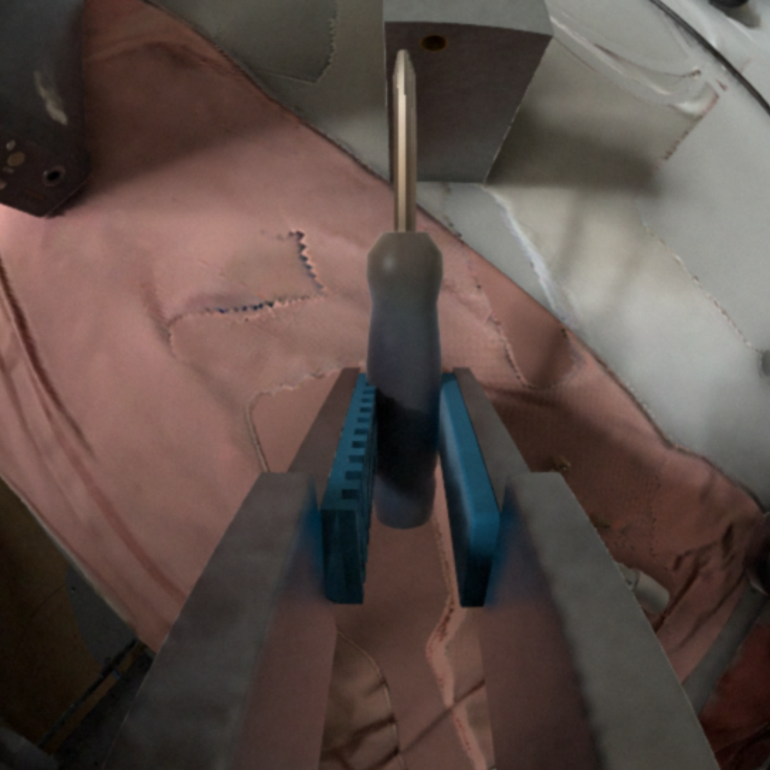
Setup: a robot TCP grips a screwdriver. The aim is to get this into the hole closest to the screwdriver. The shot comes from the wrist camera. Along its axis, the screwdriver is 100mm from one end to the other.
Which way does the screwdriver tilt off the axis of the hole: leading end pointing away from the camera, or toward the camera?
toward
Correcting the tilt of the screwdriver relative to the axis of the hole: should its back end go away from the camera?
no
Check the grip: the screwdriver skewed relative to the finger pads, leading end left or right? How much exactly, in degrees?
0°
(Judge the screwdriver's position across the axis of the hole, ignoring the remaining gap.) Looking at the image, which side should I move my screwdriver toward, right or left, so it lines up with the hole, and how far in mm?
Right, 5.5 mm
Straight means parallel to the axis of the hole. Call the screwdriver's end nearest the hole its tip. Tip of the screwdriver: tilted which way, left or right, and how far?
2° to the right
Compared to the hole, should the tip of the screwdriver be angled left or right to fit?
Left.
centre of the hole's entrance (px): (433, 43)
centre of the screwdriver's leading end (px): (403, 49)
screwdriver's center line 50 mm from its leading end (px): (406, 304)
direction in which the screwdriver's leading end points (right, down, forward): [-0.01, -0.88, -0.47]
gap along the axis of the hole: 1.8 mm
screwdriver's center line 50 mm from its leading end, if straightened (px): (412, 305)
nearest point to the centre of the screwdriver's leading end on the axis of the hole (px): (434, 49)
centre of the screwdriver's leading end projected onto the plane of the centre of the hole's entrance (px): (403, 43)
